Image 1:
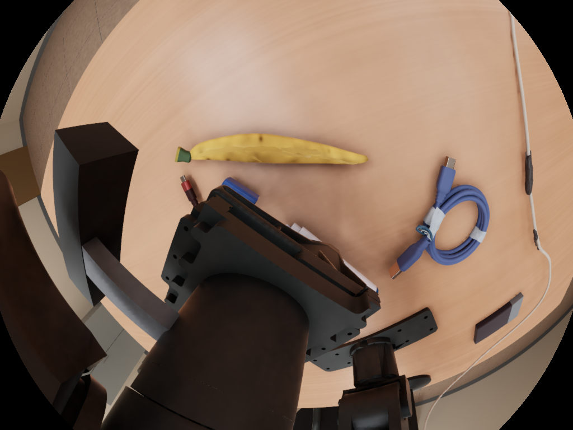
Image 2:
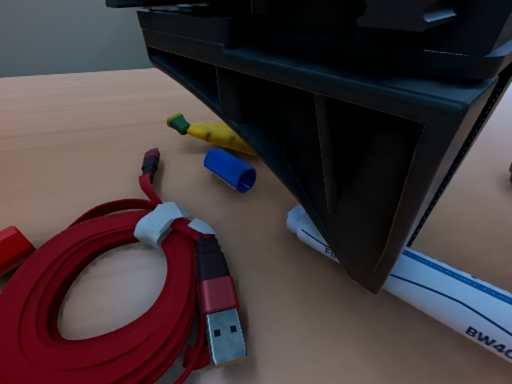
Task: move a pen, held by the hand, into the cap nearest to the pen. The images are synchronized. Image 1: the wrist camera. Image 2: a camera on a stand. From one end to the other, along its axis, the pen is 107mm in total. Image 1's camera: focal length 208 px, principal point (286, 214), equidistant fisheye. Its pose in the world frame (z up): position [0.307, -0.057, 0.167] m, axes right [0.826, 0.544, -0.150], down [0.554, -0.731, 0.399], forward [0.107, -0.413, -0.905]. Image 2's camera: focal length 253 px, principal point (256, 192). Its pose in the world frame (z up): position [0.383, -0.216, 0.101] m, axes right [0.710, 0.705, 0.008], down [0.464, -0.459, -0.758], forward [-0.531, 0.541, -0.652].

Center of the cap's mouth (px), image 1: (254, 204)
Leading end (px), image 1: (284, 224)
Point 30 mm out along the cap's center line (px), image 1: (283, 224)
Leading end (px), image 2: (287, 213)
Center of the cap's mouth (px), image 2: (246, 180)
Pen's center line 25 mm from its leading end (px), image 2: (329, 235)
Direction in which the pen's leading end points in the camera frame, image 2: [-0.68, -0.34, 0.65]
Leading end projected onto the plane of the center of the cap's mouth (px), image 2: (245, 185)
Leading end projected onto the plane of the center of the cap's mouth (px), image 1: (254, 204)
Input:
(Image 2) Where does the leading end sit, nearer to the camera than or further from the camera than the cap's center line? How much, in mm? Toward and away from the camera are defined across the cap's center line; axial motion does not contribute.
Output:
1 mm further
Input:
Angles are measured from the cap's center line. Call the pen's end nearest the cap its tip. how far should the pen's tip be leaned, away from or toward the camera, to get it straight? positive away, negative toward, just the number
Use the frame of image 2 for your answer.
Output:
-8.5°
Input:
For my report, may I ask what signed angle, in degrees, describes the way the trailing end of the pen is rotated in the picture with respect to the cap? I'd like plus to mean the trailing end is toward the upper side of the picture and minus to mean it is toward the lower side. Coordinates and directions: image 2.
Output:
+5.5°
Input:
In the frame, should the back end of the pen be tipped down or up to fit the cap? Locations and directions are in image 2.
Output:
down
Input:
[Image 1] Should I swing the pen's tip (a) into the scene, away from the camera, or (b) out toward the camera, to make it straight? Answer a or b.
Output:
b
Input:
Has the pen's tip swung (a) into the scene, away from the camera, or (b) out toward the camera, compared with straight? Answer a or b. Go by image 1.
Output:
a
